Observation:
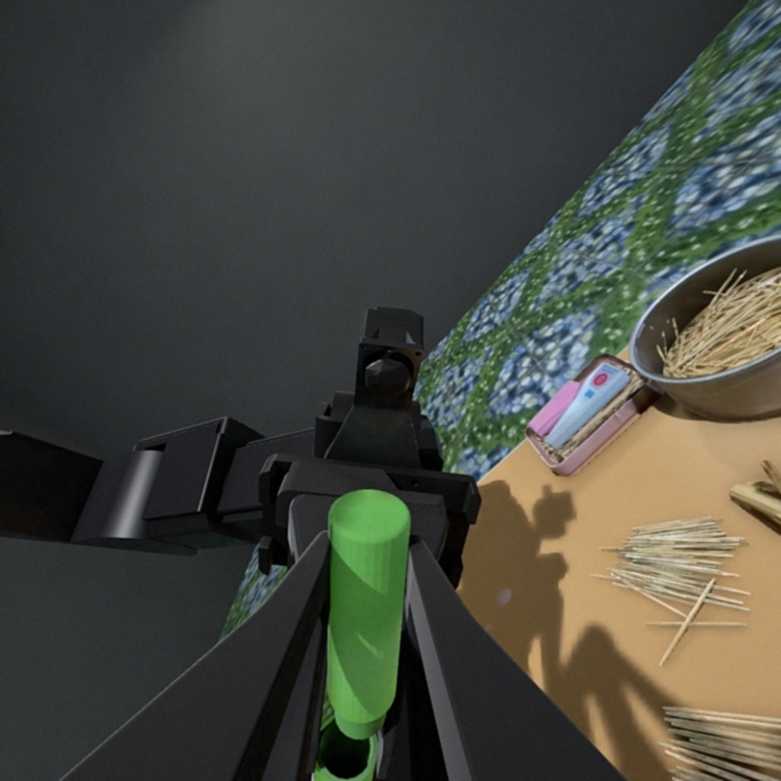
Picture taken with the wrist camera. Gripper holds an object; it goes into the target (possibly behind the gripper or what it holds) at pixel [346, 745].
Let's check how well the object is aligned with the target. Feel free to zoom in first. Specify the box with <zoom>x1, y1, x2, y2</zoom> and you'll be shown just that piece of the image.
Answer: <zoom>220, 511, 490, 781</zoom>
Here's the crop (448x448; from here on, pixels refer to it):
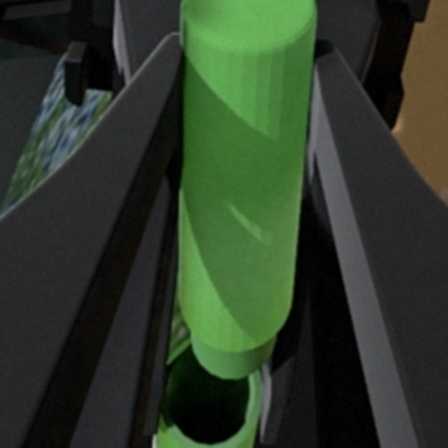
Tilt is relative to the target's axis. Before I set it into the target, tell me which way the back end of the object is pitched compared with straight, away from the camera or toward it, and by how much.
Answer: Away from the camera by 3°
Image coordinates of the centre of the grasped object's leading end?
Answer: [233, 331]
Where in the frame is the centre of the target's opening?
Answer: [211, 389]
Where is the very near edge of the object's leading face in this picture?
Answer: [226, 379]
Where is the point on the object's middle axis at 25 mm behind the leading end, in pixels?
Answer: [238, 226]
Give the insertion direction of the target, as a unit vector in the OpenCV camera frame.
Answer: [-0.13, 0.91, 0.39]
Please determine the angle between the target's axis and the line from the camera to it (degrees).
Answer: 26
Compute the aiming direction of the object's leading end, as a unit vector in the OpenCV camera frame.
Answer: [-0.06, 0.94, 0.34]
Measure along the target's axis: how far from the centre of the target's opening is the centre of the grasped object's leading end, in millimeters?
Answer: 18 mm
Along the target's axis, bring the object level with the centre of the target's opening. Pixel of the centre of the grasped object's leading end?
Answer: [223, 389]
